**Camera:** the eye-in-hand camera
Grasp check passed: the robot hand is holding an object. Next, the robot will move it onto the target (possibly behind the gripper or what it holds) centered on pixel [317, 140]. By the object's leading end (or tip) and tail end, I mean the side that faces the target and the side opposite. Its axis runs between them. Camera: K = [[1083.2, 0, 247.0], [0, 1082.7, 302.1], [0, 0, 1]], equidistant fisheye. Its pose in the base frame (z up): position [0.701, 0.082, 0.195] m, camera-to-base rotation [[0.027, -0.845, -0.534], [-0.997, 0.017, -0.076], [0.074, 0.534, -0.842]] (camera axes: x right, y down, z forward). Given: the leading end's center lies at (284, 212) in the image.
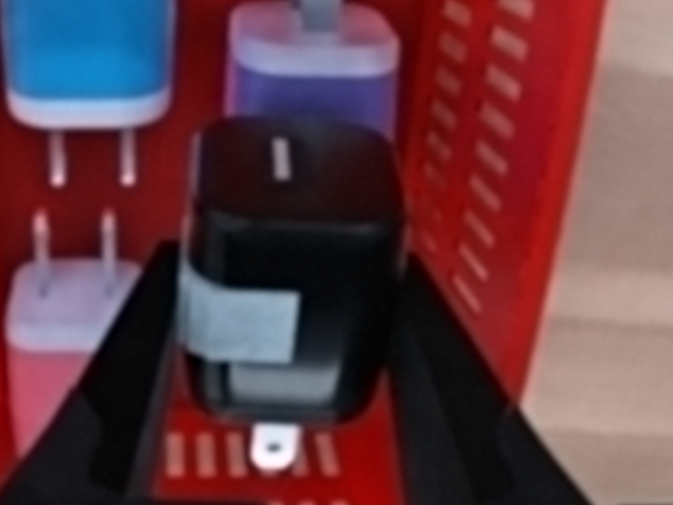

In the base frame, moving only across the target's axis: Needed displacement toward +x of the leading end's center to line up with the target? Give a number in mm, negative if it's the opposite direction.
10
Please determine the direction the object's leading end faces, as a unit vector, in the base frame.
[0.09, -0.06, -0.99]
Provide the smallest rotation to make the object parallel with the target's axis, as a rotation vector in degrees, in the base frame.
[4, 5, 0]
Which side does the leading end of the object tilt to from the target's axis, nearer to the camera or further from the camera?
Nearer
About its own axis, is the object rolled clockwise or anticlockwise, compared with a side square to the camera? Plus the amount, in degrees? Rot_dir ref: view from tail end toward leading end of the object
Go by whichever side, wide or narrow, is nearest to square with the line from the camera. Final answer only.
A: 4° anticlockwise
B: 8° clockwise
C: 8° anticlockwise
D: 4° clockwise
B
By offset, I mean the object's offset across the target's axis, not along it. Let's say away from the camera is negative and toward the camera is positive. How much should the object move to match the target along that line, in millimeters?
+8 mm
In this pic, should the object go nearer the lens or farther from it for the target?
Nearer
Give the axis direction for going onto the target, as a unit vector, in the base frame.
[0.00, 0.00, -1.00]
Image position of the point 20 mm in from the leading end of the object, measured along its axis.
(289, 284)
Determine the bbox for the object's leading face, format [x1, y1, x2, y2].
[206, 108, 370, 305]
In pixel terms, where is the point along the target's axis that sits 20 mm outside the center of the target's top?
(335, 193)
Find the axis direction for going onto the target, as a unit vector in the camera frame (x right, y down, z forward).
[-0.07, -0.53, 0.84]
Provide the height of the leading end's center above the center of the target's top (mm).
7
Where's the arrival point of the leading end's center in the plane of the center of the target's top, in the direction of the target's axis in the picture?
(280, 194)
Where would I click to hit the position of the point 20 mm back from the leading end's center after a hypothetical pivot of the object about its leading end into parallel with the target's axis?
(298, 274)
